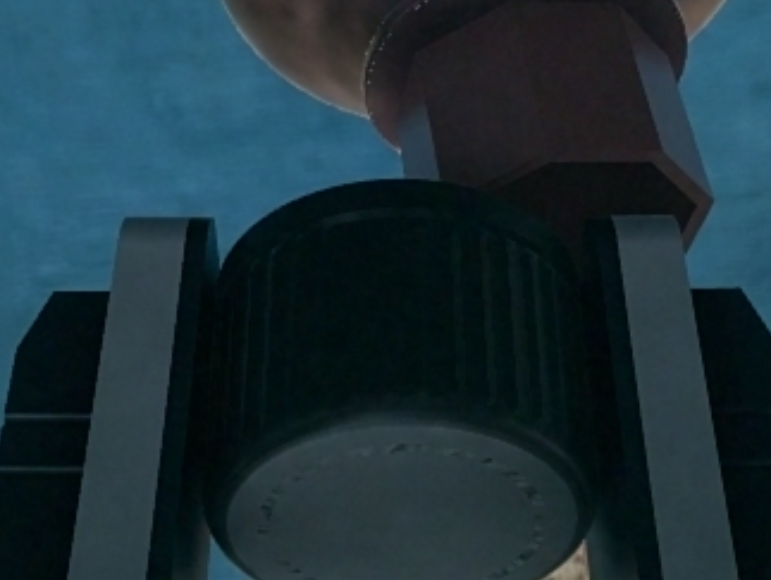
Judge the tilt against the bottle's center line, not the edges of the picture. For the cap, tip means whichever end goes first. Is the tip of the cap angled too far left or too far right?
Too far right
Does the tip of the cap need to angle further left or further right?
Further left
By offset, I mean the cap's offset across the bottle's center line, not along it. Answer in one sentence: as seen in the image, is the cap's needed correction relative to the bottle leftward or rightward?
Its needed correction is rightward.
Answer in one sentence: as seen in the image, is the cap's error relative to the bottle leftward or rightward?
Its error is leftward.
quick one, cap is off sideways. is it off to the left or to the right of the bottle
to the left
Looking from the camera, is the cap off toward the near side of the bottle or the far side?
Near side
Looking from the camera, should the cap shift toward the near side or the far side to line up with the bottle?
Far side
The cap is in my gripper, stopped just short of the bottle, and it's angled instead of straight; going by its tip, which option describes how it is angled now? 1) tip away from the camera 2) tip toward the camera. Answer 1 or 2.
1
